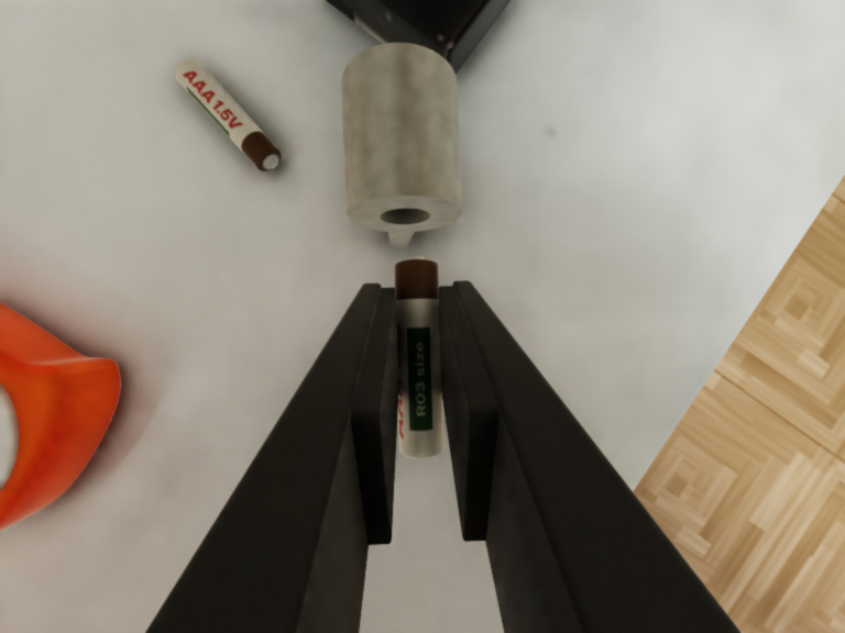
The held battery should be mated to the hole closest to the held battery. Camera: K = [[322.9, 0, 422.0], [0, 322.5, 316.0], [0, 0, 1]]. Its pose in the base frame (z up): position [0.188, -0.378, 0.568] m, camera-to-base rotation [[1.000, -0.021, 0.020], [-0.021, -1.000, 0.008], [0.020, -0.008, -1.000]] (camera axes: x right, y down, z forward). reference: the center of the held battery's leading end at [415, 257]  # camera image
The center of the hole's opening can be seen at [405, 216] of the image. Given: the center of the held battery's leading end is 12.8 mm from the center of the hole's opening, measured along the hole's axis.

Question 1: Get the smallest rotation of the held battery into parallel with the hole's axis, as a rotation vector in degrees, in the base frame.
[1, 0, 1]
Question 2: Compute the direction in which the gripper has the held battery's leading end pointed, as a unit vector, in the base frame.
[-0.01, 1.00, -0.02]
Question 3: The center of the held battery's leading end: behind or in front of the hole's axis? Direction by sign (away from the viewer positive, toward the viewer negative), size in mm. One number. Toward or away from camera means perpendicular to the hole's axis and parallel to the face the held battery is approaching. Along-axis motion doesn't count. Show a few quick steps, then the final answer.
Leading end at [415, 257], hole at [405, 216]
Gap along the axis ≈ 12.8 mm
Pushed straight in, it lands at [413, 202]
Its miss has a component of 13.9 px toward the viewer
Scale that way ≈ 1.36 px/mm
Offset = 13.9 / 1.36 = 10.2 mm
=> -10.2
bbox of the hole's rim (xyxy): [380, 208, 430, 224]
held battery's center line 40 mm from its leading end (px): [421, 431]
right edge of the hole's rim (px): [430, 216]
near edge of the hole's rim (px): [404, 208]
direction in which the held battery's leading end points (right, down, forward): [-0.03, -1.00, 0.03]
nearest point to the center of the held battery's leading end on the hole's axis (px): [407, 265]
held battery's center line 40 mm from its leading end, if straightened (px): [423, 430]
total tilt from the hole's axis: 1°
